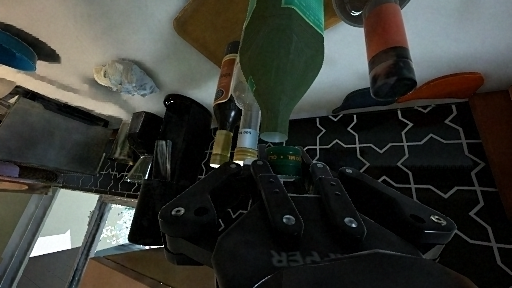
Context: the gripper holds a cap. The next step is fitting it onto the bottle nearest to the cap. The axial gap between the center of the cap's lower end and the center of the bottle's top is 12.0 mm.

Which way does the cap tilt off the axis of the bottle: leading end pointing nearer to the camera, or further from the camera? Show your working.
If it were straight, the cap would be seen about 72° from end-on
It's seen about 76° from end-on
Its back end leans 76 - 72 = 4° further from the camera, so its leading end points nearer to the camera
=> nearer

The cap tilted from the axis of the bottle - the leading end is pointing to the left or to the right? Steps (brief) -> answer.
Leading end at [282, 150]
20 mm back along its center line: [282, 173]
If it were straight, that would be at [281, 173]
The difference has a component of 1.6 px to the right
At about 1.22 px/mm, that's 1.6 / 1.22 = 1.3 mm
Its back end leans asin(1.3 / 20) = 4° that way, so its leading end points to the left
=> left

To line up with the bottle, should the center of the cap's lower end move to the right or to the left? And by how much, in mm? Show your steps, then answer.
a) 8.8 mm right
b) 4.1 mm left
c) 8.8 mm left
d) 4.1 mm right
Leading end at [282, 150], bottle at [273, 137]
Gap along the axis ≈ 12.0 mm
Pushed straight on, it lands at [283, 137]
Its miss has a component of 10.0 px to the right
Scale that way ≈ 1.13 px/mm
Offset = 10.0 / 1.13 = 8.8 mm
=> c

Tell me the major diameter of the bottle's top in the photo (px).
28

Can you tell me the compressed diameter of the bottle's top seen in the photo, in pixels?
11

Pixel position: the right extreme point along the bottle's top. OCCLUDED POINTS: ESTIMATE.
[287, 138]

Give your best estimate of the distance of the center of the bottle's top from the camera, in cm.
16.3 cm

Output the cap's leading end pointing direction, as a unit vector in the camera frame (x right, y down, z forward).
[0.04, -0.96, 0.26]
